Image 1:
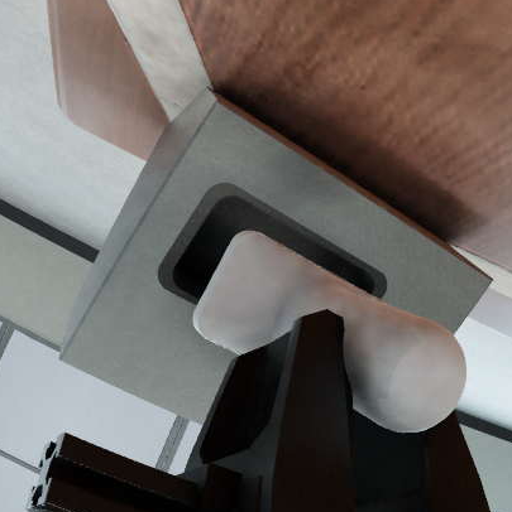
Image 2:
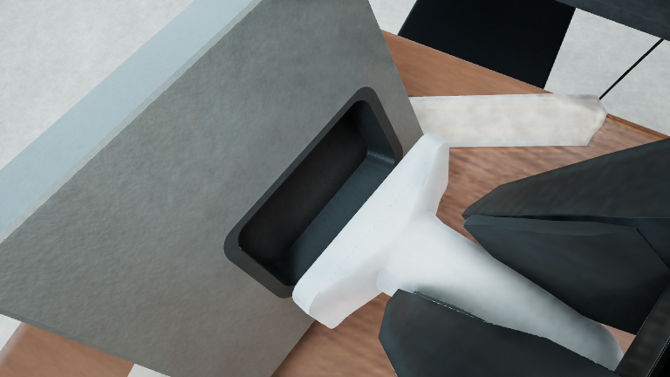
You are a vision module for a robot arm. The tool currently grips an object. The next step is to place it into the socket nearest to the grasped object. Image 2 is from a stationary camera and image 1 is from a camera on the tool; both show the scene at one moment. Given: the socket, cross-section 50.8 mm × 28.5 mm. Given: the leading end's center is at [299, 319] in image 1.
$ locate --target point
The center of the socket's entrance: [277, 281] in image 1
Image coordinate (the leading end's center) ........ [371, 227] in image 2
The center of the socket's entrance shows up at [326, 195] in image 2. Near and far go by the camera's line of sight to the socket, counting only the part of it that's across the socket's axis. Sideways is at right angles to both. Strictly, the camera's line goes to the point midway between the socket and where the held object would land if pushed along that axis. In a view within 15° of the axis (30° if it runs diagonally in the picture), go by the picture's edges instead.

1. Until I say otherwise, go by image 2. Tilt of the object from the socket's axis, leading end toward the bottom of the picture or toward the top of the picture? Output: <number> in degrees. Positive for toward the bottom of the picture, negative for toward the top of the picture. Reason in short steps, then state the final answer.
Leading end at [371, 227]
30 mm back along its center line: [485, 308]
If it were straight, that would be at [486, 290]
The difference has a component of 17.3 px toward the bottom of the picture
At about 5.18 px/mm, that's 17.3 / 5.18 = 3.3 mm
Its back end leans asin(3.3 / 30) = 6° that way, so its leading end points toward the top of the picture
Final answer: -6
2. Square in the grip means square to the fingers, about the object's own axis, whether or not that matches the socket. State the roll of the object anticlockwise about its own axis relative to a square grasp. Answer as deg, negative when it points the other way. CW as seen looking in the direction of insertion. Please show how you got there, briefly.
Across its leading end, its midline runs from [304, 307] to [431, 154]
Square in the fingers, that would run from [303, 307] to [431, 155]
So it's rolled about 0°
Final answer: 0
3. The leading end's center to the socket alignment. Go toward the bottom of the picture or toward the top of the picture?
Up
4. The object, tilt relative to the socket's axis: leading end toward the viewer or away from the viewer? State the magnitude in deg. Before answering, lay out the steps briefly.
If it were straight, the object would be seen about 53° from end-on
It's seen about 70° from end-on
Its back end leans 70 - 53 = 17° away from the viewer, so its leading end points toward the viewer
Final answer: 17° toward
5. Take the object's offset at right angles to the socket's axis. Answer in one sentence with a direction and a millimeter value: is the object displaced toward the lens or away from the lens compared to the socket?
It is displaced 1.0 mm toward the lens.
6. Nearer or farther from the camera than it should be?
nearer
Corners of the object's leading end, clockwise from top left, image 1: [239, 222], [397, 311], [351, 401], [184, 326]
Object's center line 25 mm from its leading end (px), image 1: [350, 345]
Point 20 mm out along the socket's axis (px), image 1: [294, 316]
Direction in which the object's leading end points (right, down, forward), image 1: [-0.40, -0.03, 0.92]
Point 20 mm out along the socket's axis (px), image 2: [379, 223]
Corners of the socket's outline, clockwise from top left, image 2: [363, 92], [398, 161], [292, 291], [230, 241]
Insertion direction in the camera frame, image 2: [-0.64, -0.32, 0.69]
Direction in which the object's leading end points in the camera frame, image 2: [-0.73, -0.50, 0.47]
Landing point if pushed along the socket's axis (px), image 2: [321, 199]
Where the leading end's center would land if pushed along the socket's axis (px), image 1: [282, 286]
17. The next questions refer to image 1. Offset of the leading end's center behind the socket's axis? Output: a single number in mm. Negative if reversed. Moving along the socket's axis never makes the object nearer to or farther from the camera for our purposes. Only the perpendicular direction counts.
1.8
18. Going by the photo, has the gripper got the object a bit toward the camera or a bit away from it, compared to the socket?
A bit away from the camera, 1.8 mm.
